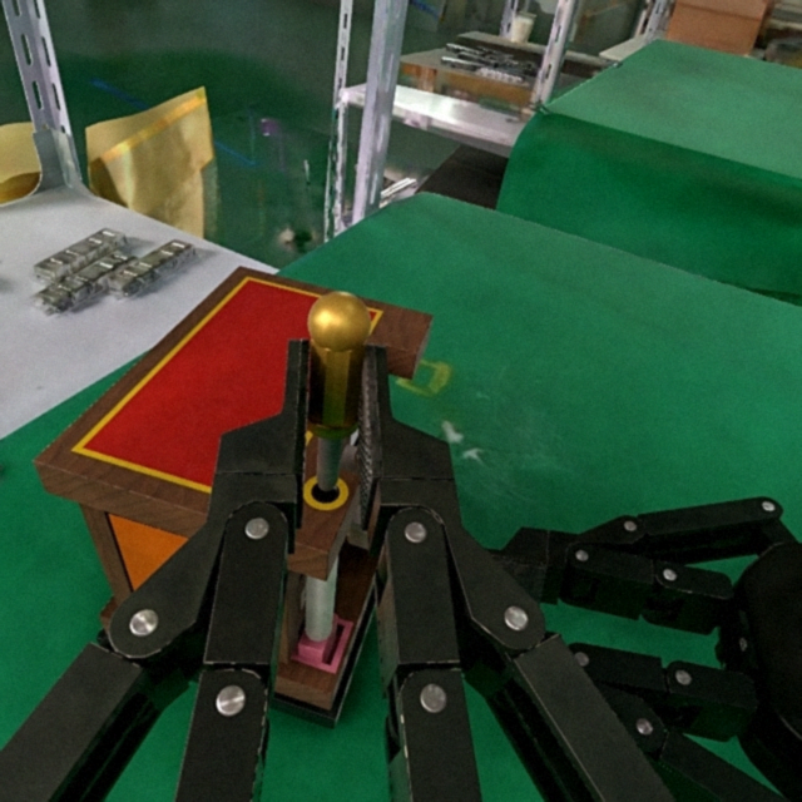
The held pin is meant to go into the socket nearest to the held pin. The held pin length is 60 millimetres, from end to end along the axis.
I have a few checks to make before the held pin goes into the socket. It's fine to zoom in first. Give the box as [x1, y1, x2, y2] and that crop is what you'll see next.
[260, 390, 390, 520]
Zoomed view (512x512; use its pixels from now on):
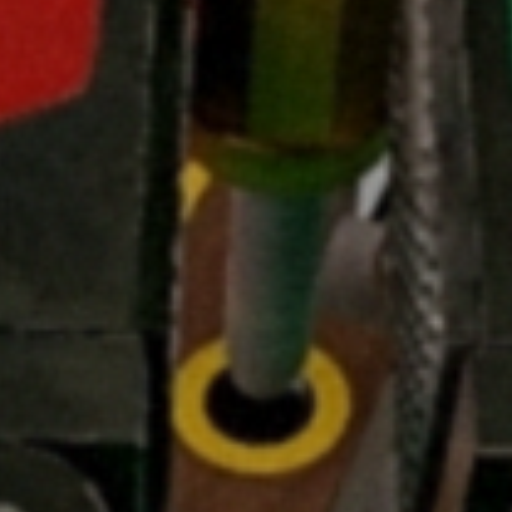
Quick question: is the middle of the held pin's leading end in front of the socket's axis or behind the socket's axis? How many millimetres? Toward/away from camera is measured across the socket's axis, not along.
In front, 2.5 mm
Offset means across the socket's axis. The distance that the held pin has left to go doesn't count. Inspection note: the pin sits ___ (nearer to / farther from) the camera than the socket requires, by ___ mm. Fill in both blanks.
Nearer to, 2.5 mm
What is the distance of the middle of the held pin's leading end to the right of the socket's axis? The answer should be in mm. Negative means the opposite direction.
0.2
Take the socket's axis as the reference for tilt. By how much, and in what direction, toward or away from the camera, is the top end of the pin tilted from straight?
2° away from the camera
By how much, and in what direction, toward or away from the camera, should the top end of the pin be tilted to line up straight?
2° toward the camera
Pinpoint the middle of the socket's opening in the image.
(260, 401)
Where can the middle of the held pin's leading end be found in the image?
(264, 379)
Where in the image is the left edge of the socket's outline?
(209, 399)
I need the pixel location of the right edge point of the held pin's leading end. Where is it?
(299, 381)
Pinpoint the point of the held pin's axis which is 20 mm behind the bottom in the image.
(280, 170)
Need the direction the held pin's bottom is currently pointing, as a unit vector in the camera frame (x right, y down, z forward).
[-0.13, 0.77, 0.62]
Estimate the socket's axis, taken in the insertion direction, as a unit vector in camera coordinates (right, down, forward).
[-0.12, 0.75, 0.66]
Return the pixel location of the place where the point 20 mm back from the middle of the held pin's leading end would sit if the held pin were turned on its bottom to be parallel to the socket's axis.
(275, 178)
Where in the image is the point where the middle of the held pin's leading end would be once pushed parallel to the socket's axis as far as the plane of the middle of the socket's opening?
(261, 428)
